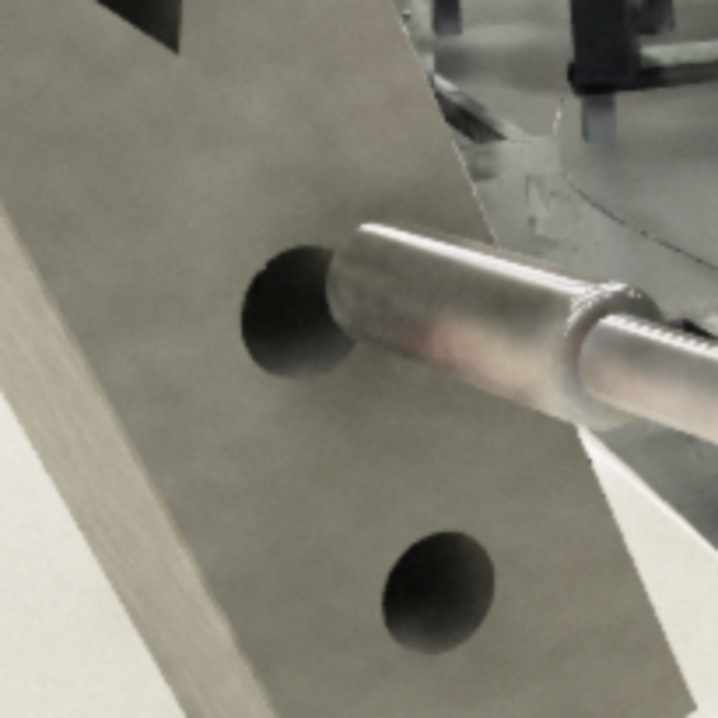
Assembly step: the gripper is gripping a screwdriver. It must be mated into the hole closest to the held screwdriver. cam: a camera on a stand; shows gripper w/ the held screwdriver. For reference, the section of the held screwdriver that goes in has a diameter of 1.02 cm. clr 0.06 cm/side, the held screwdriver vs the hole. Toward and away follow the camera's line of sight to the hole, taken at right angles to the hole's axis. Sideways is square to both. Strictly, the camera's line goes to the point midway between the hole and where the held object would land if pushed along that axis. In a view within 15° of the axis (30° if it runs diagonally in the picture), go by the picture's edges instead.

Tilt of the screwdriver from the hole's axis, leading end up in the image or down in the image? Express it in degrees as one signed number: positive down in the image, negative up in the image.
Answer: 2

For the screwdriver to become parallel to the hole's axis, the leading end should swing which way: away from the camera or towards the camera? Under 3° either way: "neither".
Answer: neither

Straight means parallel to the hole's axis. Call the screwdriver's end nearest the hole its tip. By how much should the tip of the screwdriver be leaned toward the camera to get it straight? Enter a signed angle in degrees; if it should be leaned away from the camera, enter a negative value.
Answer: 2°

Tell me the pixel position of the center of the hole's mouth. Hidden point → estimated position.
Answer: (304, 313)

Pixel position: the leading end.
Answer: (381, 282)

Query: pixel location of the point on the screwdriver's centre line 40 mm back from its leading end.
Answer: (671, 378)

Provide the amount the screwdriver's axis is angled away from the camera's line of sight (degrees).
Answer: 29°

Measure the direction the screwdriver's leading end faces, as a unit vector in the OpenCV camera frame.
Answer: [-0.55, -0.18, 0.81]

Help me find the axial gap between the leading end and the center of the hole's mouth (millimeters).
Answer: 8.7 mm

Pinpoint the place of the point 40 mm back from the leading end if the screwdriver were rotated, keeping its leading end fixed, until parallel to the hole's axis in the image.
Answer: (674, 409)

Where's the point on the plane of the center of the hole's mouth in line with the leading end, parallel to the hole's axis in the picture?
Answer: (330, 259)

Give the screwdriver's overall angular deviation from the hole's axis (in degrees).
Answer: 3°

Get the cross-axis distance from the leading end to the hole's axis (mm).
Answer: 4.9 mm
